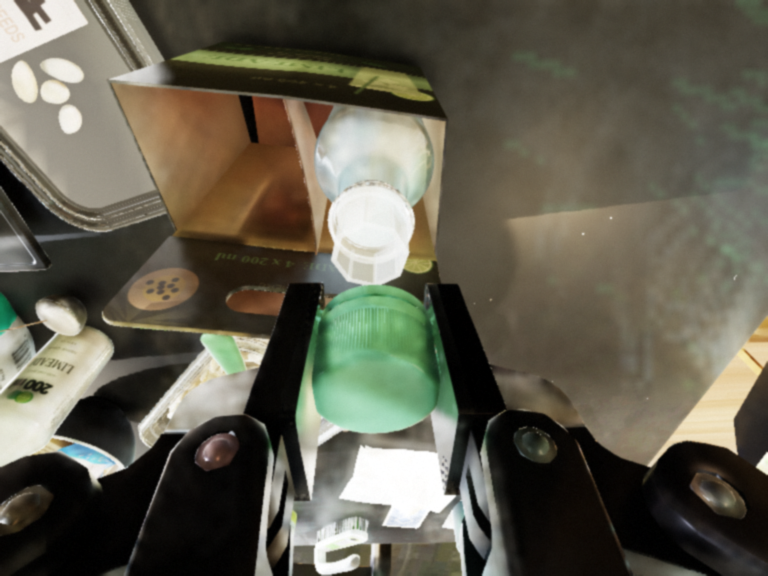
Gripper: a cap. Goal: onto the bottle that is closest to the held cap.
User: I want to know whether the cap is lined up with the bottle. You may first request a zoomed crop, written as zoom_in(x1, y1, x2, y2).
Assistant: zoom_in(250, 160, 510, 420)
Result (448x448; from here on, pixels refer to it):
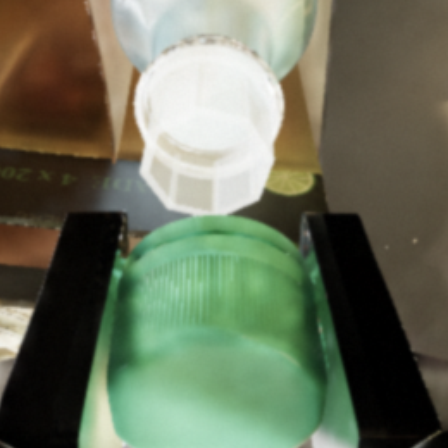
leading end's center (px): x=215, y=288
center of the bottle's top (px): x=206, y=166
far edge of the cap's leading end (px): x=212, y=351
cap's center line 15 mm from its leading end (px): x=216, y=382
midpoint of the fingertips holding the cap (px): x=213, y=271
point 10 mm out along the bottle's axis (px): x=204, y=205
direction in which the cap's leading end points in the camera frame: [-0.03, -0.62, 0.79]
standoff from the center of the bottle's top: 2.25 cm
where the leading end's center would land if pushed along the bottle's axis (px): x=217, y=188
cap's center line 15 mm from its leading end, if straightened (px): x=213, y=382

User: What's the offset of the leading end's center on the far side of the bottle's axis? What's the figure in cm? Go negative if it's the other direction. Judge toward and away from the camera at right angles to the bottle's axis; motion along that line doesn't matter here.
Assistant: 0.42

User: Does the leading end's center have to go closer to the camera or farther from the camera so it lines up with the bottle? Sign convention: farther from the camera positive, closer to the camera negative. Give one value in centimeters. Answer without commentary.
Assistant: -0.42

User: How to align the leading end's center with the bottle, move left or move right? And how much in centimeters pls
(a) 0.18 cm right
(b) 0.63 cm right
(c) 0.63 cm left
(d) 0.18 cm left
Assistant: d

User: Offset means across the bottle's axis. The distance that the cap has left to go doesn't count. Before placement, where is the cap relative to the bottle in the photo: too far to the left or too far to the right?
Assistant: It's too far to the right.
